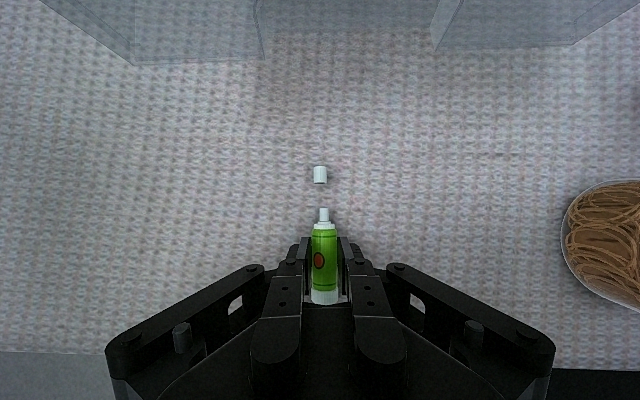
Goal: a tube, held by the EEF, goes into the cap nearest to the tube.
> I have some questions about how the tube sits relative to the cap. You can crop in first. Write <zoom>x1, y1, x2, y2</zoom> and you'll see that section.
<zoom>290, 160, 390, 260</zoom>
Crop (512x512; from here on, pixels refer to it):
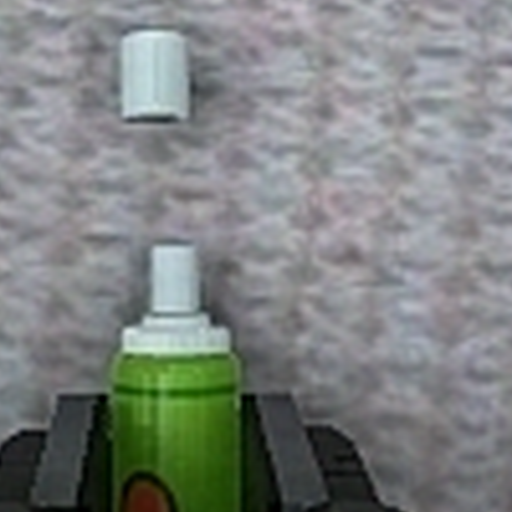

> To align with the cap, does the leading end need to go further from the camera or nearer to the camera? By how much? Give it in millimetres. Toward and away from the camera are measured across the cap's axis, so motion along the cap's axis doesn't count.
Can't tell exactly from this view: probably between 11 mm nearer and 15 mm further. I'd look again from closer, or from another side.

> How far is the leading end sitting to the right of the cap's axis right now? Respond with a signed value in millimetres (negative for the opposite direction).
3

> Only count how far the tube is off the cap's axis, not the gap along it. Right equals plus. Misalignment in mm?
3 mm

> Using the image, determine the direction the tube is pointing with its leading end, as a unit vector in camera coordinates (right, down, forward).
[-0.01, -1.00, 0.04]

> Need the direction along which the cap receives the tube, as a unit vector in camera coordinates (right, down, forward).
[-0.01, -1.00, 0.04]

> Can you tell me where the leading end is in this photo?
[174, 247]

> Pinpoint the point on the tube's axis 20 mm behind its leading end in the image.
[175, 392]

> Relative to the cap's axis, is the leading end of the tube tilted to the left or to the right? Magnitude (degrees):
right, 0.1 degrees

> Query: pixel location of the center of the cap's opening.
[154, 118]
